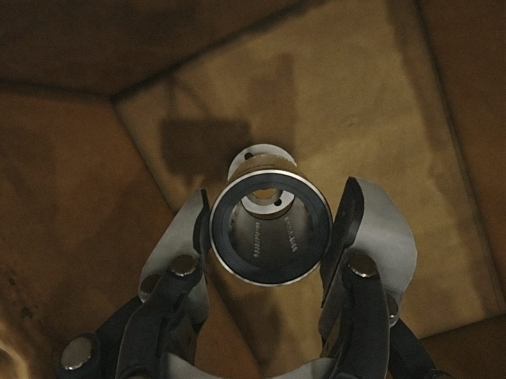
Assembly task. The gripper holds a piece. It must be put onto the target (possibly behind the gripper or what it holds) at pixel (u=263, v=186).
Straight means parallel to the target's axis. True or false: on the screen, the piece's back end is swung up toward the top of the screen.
True
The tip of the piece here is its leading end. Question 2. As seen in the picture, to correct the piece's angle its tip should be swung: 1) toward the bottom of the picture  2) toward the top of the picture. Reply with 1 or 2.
2
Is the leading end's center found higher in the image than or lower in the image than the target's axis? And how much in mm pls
Lower, 1.7 mm
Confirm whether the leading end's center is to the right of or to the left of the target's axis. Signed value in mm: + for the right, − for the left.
+2.5
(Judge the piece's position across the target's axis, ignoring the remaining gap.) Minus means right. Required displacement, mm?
2.5 mm
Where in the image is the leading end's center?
(267, 193)
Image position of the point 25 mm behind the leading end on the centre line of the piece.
(267, 202)
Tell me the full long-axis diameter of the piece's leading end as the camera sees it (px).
78 px
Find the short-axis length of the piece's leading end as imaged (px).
76 px
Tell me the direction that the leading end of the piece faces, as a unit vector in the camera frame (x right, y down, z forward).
[0.03, -0.21, 0.98]
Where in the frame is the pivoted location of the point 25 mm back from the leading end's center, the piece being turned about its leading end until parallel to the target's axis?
(267, 204)
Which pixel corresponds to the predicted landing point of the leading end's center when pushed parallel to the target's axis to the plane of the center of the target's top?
(267, 188)
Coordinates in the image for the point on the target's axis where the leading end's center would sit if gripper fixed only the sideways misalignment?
(263, 190)
